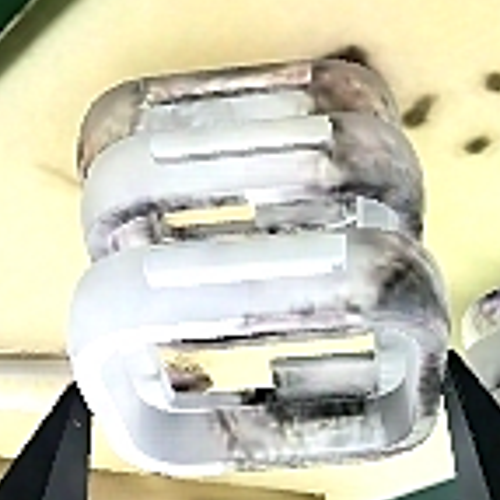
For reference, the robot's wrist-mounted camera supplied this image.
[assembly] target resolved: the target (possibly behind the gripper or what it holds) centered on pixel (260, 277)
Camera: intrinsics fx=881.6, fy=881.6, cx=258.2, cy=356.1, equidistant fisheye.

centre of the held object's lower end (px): (263, 333)
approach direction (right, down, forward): [-0.04, -0.87, 0.49]
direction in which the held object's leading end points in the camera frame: [-0.03, -0.84, 0.54]
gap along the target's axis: 10 mm
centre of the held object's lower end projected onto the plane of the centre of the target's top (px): (260, 273)
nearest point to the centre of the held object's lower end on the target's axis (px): (263, 336)

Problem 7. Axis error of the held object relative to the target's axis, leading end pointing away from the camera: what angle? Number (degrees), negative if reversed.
+3

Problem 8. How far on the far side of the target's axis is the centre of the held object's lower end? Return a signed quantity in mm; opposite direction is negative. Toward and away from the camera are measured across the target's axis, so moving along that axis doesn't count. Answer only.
-1
